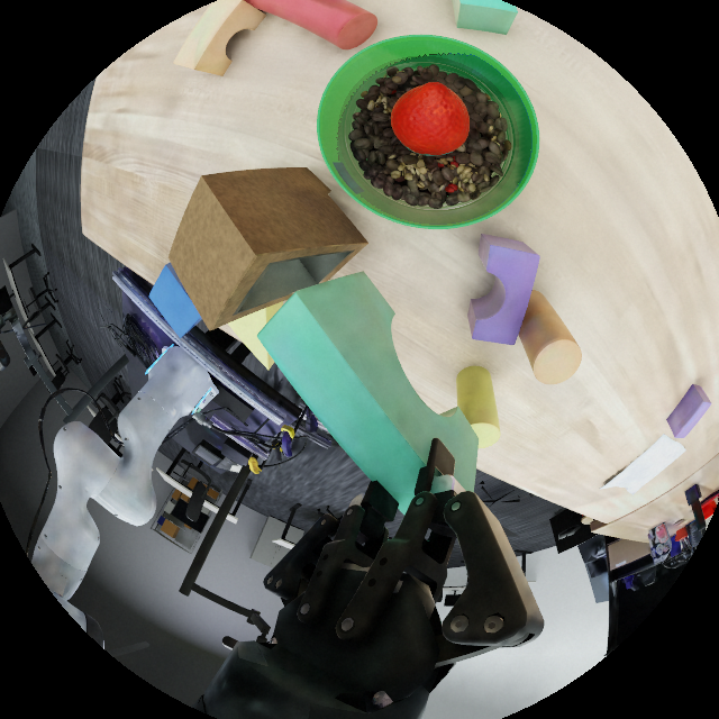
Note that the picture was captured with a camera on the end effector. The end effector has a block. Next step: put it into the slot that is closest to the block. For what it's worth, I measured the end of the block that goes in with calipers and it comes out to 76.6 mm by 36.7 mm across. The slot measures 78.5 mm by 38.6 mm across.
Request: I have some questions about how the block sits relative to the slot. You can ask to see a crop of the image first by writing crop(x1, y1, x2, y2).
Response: crop(160, 180, 470, 490)
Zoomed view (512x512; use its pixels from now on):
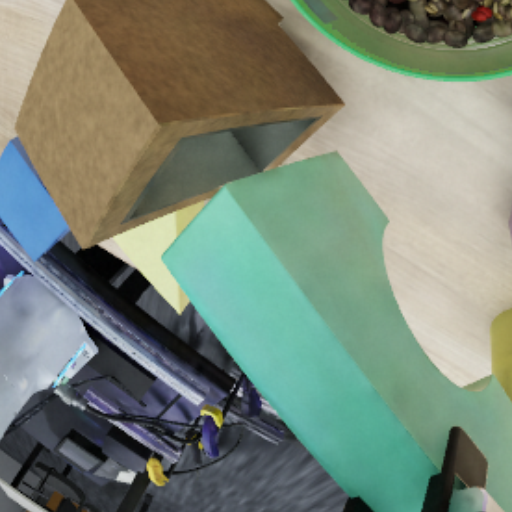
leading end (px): (258, 194)
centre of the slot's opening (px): (233, 160)
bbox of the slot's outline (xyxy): [129, 118, 317, 219]
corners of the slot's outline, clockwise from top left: (186, 139), (317, 118), (260, 172), (129, 219)
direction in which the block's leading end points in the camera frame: [-0.60, -0.80, -0.10]
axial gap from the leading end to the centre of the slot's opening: 16 mm
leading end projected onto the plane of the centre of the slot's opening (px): (231, 158)
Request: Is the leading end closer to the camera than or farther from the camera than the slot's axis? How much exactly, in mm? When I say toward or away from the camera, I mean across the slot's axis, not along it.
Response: Hard to tell from this view: somewhere between 9 mm closer and 1 mm farther. I'd look again from closer, or from another side.
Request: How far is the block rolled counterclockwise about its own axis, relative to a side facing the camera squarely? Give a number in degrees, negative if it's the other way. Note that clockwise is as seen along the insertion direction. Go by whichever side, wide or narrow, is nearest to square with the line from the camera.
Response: 33
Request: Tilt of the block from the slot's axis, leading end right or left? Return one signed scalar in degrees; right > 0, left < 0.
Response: 0
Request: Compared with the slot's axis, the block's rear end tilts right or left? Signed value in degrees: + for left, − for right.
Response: 0
